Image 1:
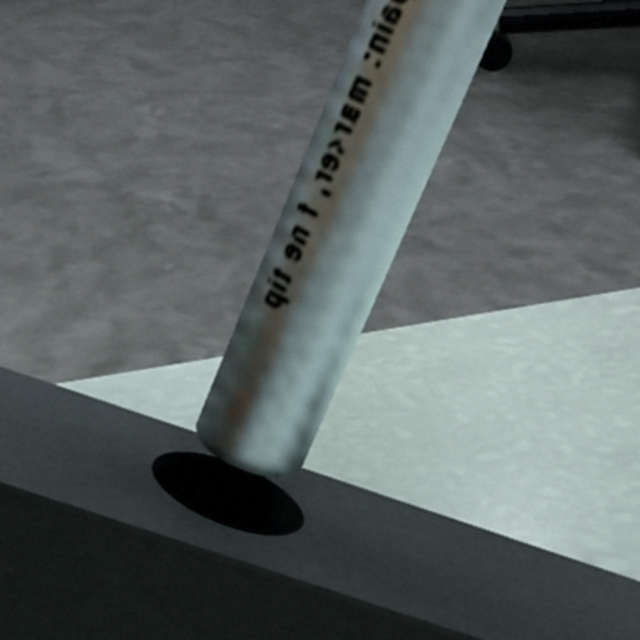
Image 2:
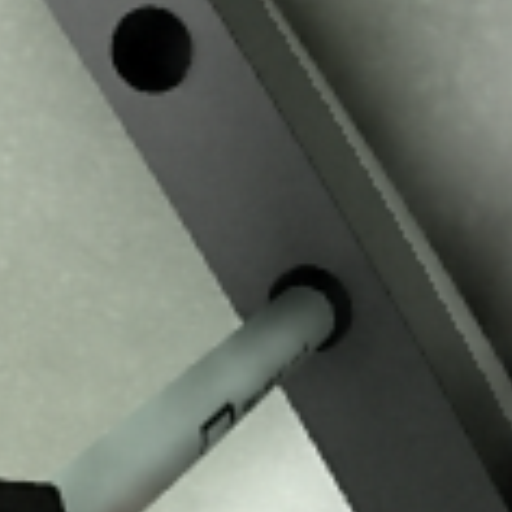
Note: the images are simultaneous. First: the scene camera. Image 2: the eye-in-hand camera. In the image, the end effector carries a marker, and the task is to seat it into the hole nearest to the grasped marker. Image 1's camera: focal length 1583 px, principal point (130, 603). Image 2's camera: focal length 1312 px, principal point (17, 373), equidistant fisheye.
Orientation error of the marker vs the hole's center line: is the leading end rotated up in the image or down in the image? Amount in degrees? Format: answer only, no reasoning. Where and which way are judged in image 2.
1 degree up

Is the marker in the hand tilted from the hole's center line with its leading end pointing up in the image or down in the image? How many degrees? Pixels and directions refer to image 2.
1 degree up

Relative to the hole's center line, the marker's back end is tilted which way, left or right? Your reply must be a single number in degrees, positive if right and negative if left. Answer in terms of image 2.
-3

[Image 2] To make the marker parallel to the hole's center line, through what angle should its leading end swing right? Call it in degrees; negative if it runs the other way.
-3

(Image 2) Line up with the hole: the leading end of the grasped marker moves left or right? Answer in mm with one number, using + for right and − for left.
-0.6

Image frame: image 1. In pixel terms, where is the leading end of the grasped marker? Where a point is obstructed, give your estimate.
(245, 454)

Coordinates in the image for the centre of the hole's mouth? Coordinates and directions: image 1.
(228, 492)

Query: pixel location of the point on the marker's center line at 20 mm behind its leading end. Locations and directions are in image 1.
(327, 257)

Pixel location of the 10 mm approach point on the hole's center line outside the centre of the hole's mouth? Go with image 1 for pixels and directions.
(266, 400)

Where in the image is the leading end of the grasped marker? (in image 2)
(305, 314)

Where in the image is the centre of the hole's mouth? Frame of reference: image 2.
(309, 309)

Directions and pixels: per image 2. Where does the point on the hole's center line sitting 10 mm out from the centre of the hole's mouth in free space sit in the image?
(293, 324)

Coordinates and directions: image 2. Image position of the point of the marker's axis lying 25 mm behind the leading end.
(255, 359)

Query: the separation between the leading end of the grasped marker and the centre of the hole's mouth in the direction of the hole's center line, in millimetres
4.5

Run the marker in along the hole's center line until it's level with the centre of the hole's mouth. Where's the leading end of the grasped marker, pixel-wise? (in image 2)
(312, 307)

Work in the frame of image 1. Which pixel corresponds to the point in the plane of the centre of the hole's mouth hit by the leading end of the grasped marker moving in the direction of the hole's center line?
(228, 495)

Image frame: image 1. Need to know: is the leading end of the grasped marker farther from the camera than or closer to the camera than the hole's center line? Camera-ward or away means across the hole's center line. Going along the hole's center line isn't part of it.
closer

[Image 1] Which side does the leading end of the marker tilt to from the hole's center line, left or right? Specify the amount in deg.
0 degrees
